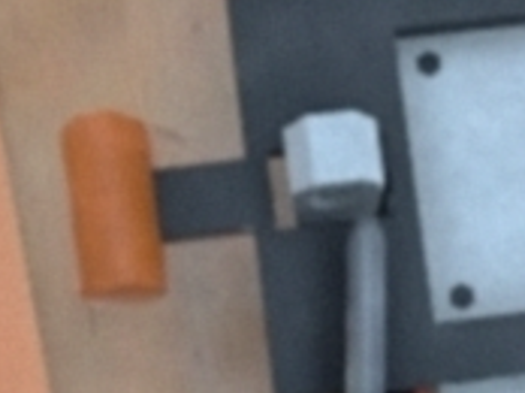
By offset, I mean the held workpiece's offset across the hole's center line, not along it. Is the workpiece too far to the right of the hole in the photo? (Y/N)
Y

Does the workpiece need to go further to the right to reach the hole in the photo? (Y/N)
N

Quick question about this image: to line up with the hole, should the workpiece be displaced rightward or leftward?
It should be displaced leftward.

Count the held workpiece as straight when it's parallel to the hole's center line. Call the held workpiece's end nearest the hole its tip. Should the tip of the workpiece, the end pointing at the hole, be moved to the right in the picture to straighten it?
No

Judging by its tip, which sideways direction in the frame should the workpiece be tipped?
Left

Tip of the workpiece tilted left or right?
Right
